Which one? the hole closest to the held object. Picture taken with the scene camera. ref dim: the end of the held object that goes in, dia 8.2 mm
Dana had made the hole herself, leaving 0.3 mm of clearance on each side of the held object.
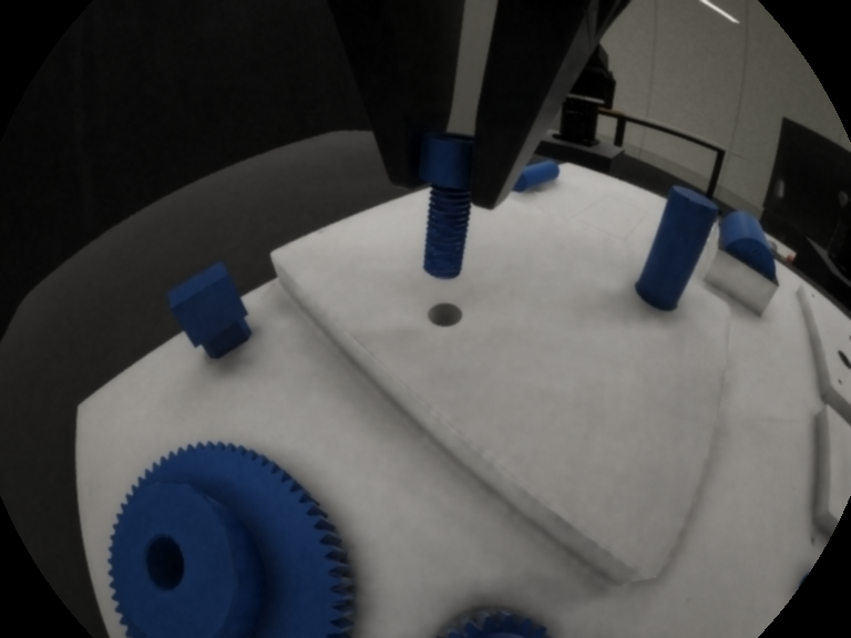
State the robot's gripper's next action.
Swing the held object's top 6 degrees left and 2 degrees closer to the camera, pivoting on its leading end. Shift the held object 0.6 mm right and 4.8 mm farther from the camera. Then guide it straight in.
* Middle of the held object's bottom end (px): (442, 269)
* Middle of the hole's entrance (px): (444, 314)
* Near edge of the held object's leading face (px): (442, 280)
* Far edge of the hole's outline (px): (444, 303)
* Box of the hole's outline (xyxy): [427, 303, 461, 325]
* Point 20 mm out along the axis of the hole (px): (444, 247)
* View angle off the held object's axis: 59 degrees
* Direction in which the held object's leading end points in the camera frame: [-0.07, 0.76, 0.65]
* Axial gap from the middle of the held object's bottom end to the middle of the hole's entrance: 17.2 mm
